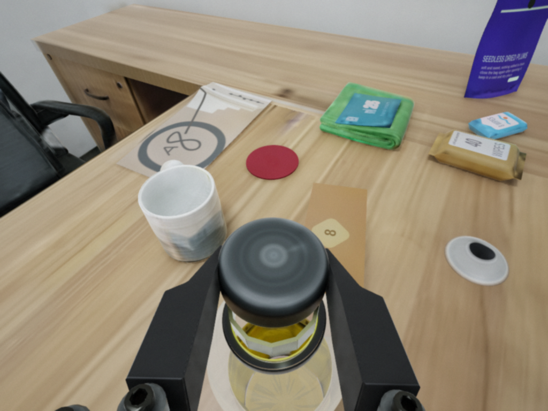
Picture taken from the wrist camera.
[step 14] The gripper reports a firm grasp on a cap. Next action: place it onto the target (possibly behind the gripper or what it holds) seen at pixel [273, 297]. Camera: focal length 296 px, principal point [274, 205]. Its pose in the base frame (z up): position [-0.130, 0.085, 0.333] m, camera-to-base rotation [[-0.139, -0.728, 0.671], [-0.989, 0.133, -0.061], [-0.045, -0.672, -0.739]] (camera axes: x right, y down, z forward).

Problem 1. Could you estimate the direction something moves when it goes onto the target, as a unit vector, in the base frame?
[0.00, 0.00, -1.00]
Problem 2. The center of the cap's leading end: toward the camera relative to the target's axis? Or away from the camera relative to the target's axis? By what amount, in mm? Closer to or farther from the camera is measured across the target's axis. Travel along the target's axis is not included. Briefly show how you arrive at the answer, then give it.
Leading end at [272, 275], target at [273, 297]
Gap along the axis ≈ 3.2 mm
Pushed straight on, it lands at [273, 279]
Its miss has a component of 18.2 px away from the camera
Scale that way ≈ 2.41 px/mm
Offset = 18.2 / 2.41 = 7.6 mm
So: away, 7.6 mm
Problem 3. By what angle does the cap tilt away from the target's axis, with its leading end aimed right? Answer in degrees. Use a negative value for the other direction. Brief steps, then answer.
Leading end at [272, 275]
10 mm back along its center line: [273, 260]
If it were straight, that would be at [271, 261]
The difference has a component of 1.9 px right
At about 2.78 px/mm, that's 1.9 / 2.78 = 0.7 mm
Its rear end leans asin(0.7 / 10) = 4° that way, so its leading end points left
So: -4
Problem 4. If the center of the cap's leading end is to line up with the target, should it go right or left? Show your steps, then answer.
Leading end at [272, 275], target at [273, 297]
Gap along the axis ≈ 3.2 mm
Pushed straight on, it lands at [273, 279]
Its miss has a component of 1.9 px right
Scale that way ≈ 2.6 px/mm
Offset = 1.9 / 2.6 = 0.7 mm
So: left
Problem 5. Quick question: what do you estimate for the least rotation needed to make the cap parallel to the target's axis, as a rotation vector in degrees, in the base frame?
[-4, -1, 0]
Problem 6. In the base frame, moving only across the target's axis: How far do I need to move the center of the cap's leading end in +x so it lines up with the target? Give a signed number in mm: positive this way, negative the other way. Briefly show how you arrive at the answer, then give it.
Move right ≈ -0.7 mm, along [-0.05, -1.00, 0.00]
Move away from the camera ≈ -7.5 mm, along [1.00, -0.05, 0.00]
x: -0.7 × -0.05 + -7.5 × 1.0 = -7.5 mm
So: -7.5
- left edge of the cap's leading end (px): [219, 278]
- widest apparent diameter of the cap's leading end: 107 px
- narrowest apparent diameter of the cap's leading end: 95 px
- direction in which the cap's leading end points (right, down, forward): [-0.02, 0.69, 0.72]
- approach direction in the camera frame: [0.04, 0.67, 0.74]
